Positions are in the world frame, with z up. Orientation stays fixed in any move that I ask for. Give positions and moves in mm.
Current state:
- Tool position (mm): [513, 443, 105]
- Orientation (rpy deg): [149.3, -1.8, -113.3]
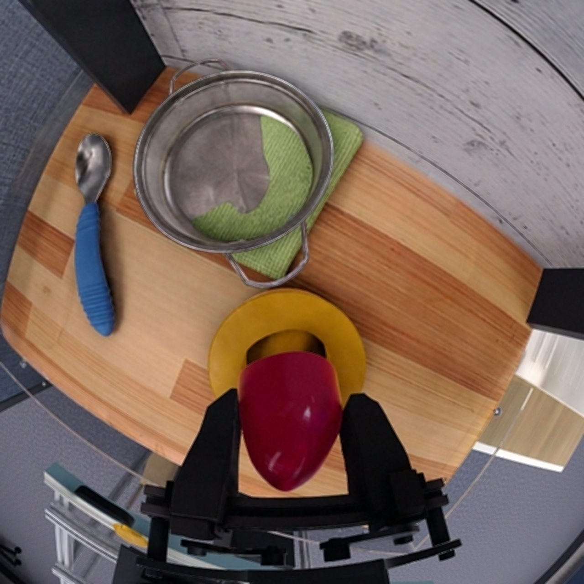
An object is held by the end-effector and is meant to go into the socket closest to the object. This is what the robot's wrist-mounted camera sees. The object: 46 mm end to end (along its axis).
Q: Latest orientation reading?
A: [149.3, -1.8, -113.3]

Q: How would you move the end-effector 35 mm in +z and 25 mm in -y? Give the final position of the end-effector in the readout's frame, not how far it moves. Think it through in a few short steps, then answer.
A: Now at [513, 443, 105]
Move by [0, -25, 35]
x: 513 + 0 = 513
y: 443 - 25 = 418
z: 105 + 35 = 140
Answer: [513, 418, 140]
